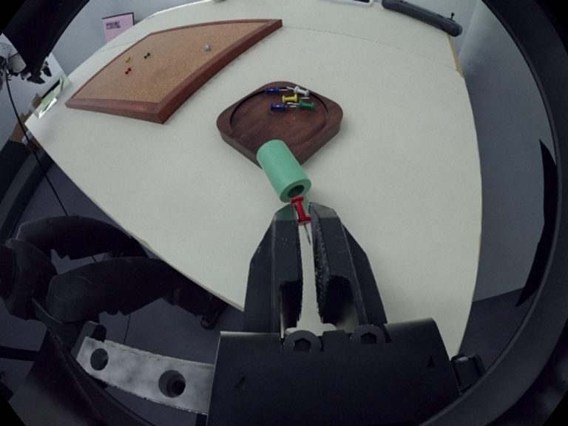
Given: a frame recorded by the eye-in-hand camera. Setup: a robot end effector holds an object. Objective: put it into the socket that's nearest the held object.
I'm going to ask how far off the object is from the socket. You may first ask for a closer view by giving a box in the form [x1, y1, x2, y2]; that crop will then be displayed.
[240, 150, 340, 250]
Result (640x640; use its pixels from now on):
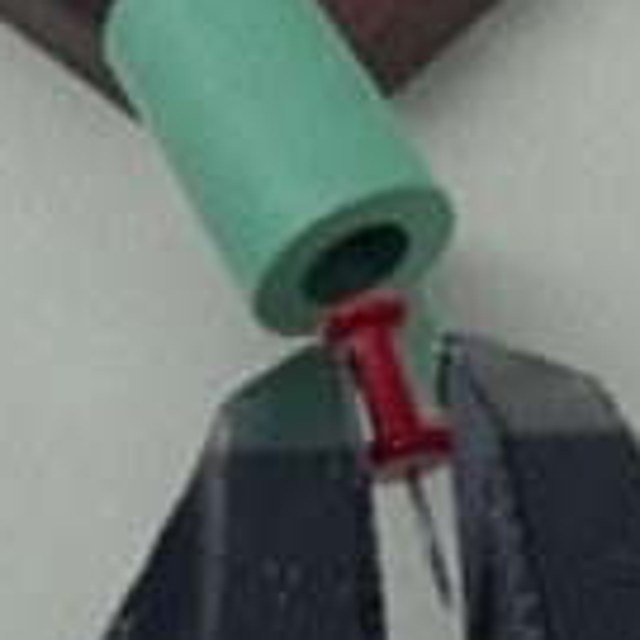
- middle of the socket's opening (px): (356, 265)
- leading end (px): (361, 311)
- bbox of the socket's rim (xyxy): [301, 223, 410, 305]
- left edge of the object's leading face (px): (317, 326)
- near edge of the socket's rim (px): (340, 238)
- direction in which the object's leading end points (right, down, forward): [-0.24, -0.90, 0.36]
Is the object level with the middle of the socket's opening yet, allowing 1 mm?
no
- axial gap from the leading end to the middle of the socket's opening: 0.47 cm
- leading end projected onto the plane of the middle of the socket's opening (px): (333, 264)
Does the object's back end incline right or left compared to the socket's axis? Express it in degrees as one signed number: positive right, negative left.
-13.0
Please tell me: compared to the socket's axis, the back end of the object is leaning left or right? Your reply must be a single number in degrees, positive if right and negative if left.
-13.0
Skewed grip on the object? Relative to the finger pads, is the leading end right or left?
left
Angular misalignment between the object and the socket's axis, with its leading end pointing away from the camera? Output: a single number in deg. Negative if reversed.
-2.6
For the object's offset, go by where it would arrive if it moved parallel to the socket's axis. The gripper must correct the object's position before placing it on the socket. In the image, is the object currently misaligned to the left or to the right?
To the left
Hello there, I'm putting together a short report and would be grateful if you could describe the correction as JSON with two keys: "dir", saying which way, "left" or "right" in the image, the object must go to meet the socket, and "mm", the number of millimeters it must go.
{"dir": "right", "mm": 1.5}
